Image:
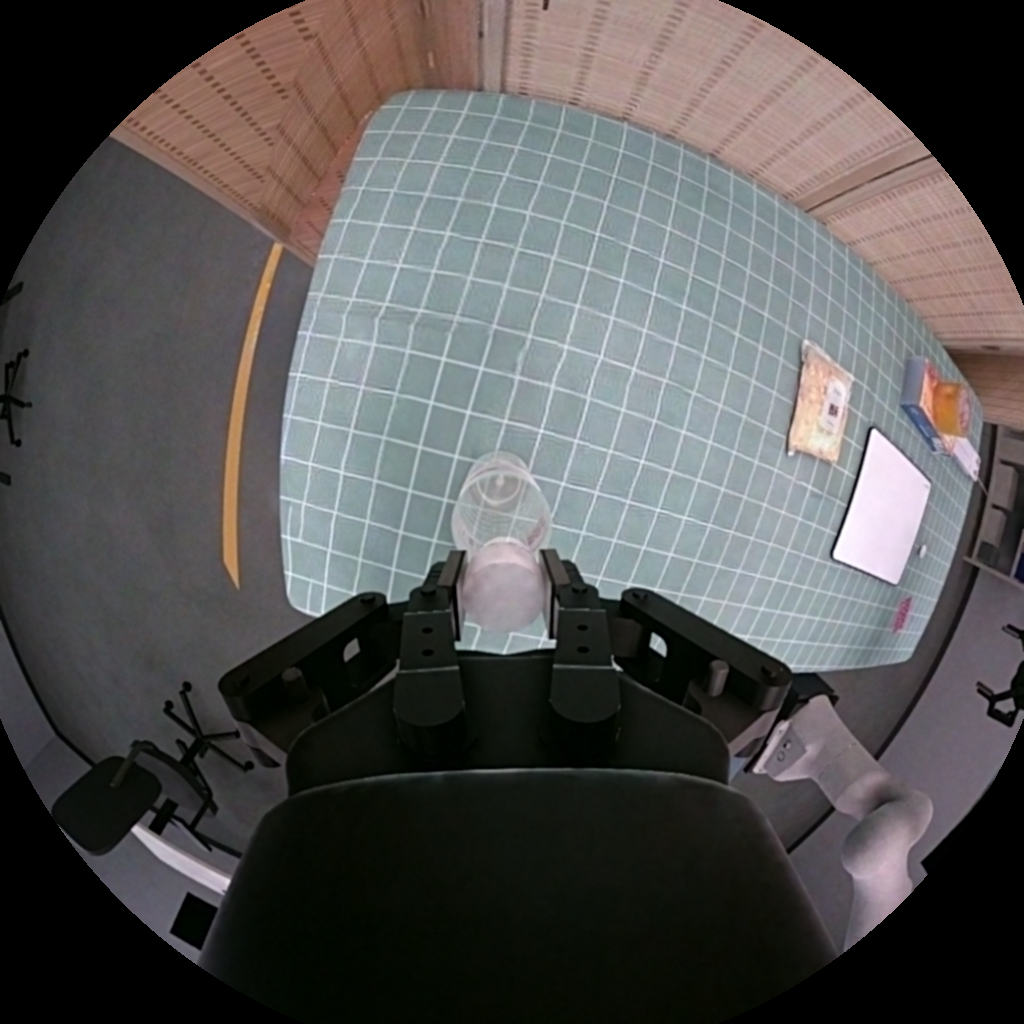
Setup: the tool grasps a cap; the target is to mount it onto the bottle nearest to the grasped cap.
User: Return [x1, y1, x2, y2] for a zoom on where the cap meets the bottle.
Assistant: [420, 480, 570, 630]
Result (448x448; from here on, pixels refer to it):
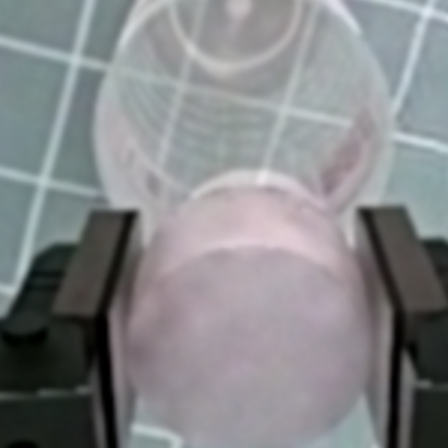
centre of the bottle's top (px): (251, 244)
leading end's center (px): (248, 287)
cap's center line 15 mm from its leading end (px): (249, 336)
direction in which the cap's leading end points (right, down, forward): [-0.03, -0.26, 0.96]
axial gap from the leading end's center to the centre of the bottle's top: 27.4 mm
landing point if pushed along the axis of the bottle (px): (244, 216)

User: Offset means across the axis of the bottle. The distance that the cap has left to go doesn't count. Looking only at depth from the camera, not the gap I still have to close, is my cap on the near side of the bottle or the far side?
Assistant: It's on the near side.

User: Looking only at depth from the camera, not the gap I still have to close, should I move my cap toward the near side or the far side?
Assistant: Toward the far side.

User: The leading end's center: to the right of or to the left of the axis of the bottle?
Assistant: left
